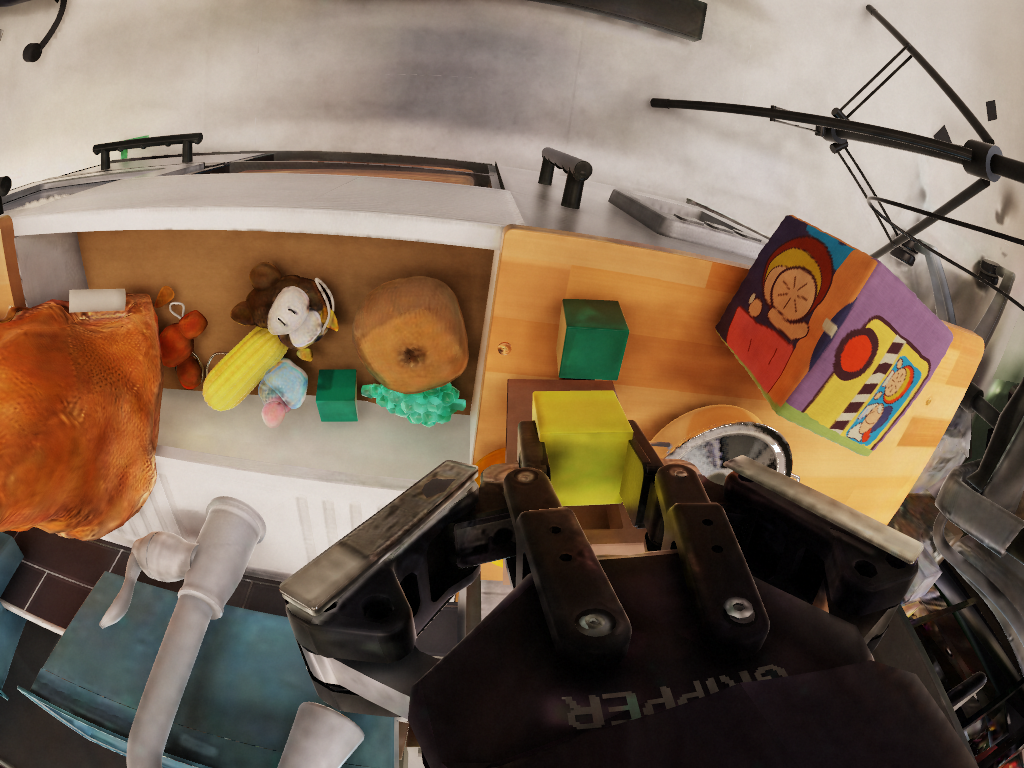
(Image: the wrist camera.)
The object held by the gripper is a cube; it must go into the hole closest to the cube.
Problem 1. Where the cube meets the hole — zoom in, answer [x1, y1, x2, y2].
[450, 360, 670, 580]
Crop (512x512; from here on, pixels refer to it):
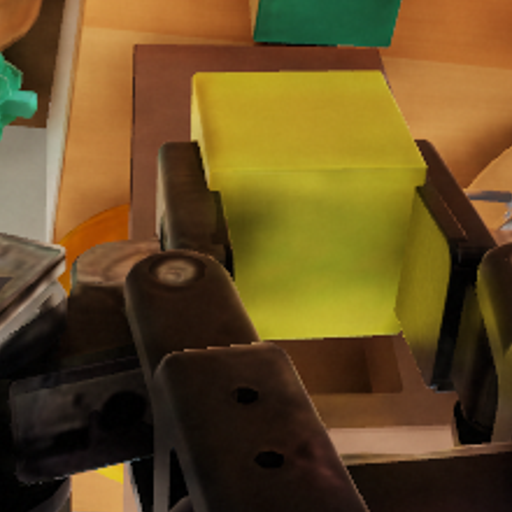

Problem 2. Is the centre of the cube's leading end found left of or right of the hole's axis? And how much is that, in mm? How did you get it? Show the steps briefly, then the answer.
Leading end at (288, 281), hole at (282, 318)
Gap along the axis ≈ 8.1 mm
Pushed straight in, it lands at (284, 318)
Its miss has a component of 1.7 px right
Scale that way ≈ 6.22 px/mm
Offset = 1.7 / 6.22 = 0.3 mm
Answer: right, 0.3 mm

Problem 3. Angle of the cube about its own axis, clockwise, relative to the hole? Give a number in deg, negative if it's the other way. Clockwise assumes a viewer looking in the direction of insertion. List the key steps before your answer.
Across its leading end, its midline runs from (194, 283) to (381, 277)
Matched to the hole, that would run from (193, 281) to (382, 279)
So it's rolled about 2° counterclockwise
Answer: -2

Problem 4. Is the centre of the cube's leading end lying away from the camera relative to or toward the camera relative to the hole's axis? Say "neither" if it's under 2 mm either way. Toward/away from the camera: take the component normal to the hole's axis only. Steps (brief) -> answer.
Leading end at (288, 281), hole at (282, 318)
Gap along the axis ≈ 8.1 mm
Pushed straight in, it lands at (284, 318)
Its miss has a component of 0.3 px toward the camera
Scale that way ≈ 4.24 px/mm
Offset = 0.3 / 4.24 = 0.1 mm
Answer: neither

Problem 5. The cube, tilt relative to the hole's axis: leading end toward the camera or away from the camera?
toward

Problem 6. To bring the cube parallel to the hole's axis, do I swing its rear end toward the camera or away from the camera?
toward

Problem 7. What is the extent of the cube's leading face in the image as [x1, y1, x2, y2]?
[187, 225, 401, 344]

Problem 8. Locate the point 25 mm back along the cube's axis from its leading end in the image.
(301, 143)

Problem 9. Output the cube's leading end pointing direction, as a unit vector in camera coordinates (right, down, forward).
[-0.01, 0.90, 0.44]

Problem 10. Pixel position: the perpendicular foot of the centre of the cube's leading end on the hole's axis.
(287, 280)

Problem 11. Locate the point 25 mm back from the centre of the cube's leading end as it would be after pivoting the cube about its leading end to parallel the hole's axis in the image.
(304, 150)
